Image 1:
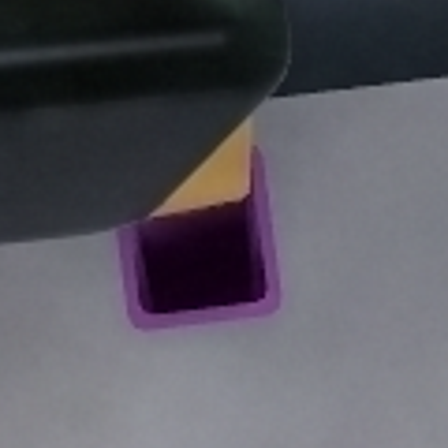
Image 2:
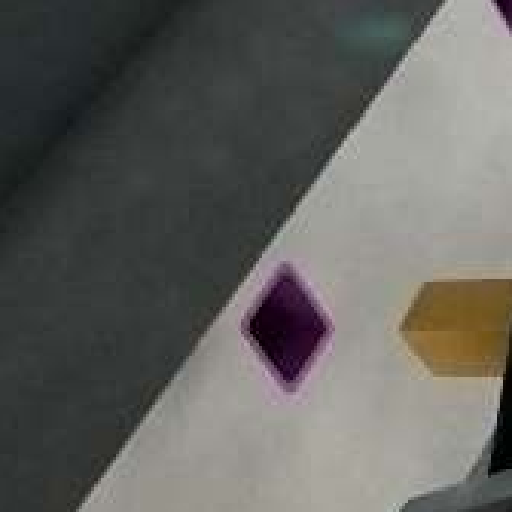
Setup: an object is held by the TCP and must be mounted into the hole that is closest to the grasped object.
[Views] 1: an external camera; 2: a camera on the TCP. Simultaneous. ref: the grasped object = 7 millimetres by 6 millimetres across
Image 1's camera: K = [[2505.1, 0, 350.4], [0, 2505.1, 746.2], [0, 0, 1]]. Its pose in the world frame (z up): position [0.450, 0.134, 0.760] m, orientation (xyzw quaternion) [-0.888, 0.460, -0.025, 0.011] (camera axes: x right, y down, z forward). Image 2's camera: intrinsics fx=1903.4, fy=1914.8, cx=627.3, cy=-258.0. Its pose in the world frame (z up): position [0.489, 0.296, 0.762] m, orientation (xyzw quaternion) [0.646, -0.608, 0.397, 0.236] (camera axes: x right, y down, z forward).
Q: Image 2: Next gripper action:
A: Turn the object 5° clockwise, as seen from its rear end. Then slide it straight in.
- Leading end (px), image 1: (179, 141)
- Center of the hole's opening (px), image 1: (195, 236)
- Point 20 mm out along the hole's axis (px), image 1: (184, 139)
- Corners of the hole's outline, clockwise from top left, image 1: (122, 173), (249, 157), (269, 300), (141, 316)
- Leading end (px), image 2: (431, 328)
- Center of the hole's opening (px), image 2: (287, 327)
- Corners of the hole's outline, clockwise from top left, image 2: (286, 268), (328, 328), (289, 386), (245, 326)
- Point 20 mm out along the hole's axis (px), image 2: (436, 327)
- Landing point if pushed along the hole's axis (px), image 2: (286, 329)
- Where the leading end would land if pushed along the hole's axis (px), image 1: (191, 236)
